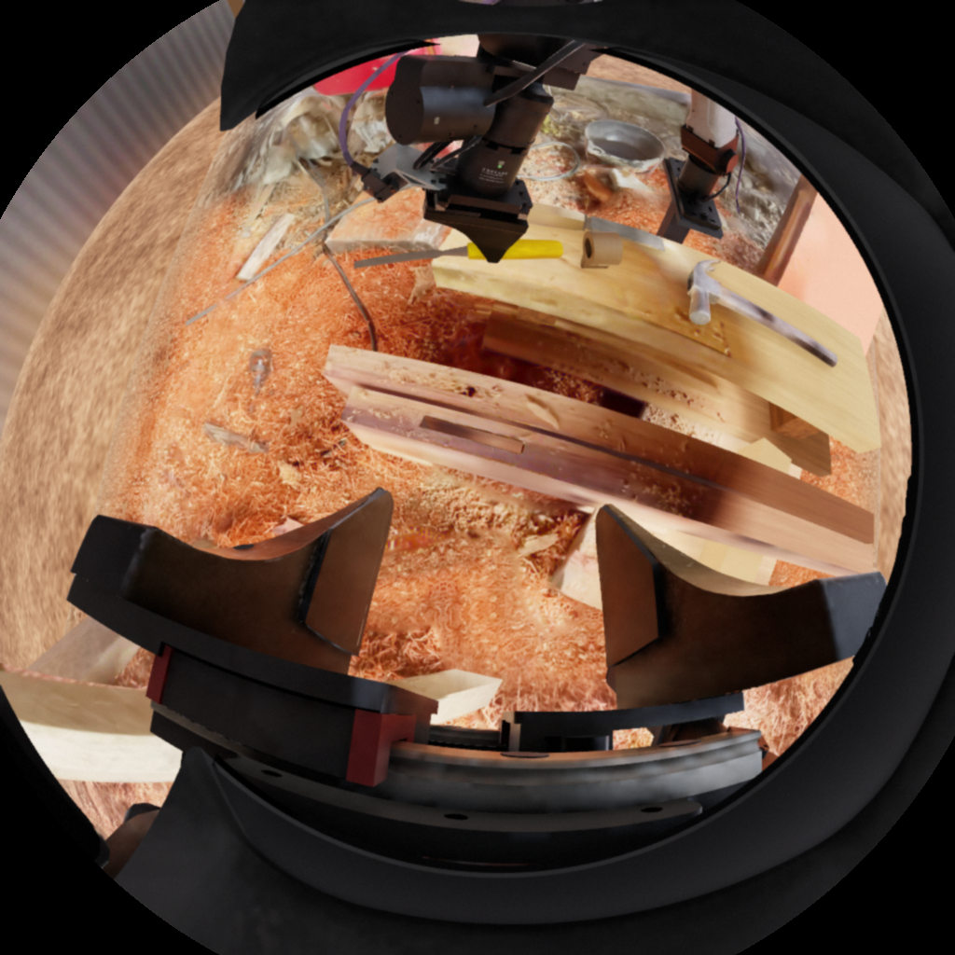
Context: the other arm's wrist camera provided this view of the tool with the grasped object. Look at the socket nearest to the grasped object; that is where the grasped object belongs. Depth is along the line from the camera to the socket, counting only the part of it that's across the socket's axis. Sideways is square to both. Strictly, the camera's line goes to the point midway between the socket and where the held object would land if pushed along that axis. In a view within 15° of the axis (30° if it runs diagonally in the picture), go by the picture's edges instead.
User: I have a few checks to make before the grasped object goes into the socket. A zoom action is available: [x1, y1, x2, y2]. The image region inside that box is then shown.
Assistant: [500, 190, 620, 310]
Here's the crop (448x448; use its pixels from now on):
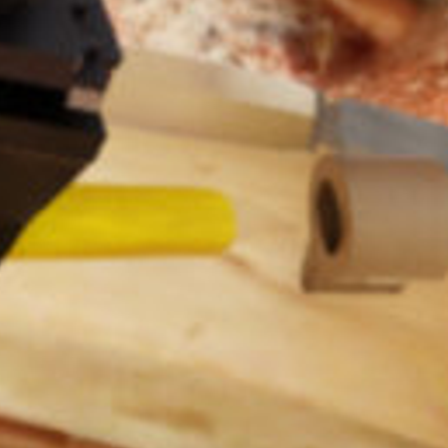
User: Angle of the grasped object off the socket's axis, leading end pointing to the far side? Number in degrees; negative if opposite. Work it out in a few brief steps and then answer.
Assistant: If it were straight, the grasped object would be seen about 75° from end-on
It's seen about 72° from end-on
Its tail end leans 75 - 72 = 3° to the near side, so its leading end points to the far side
=> 3
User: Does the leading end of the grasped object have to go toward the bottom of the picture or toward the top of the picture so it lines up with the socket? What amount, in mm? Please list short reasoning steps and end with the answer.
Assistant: Leading end at (231, 223), socket at (329, 217)
Gap along the axis ≈ 32.5 mm
Pushed straight in, it lands at (327, 222)
Its miss has a component of 5.4 px toward the bottom of the picture
Scale that way ≈ 2.94 px/mm
Offset = 5.4 / 2.94 = 1.8 mm
=> up, 1.8 mm
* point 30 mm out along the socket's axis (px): (240, 217)
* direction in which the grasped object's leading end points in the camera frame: [0.99, -0.11, 0.06]
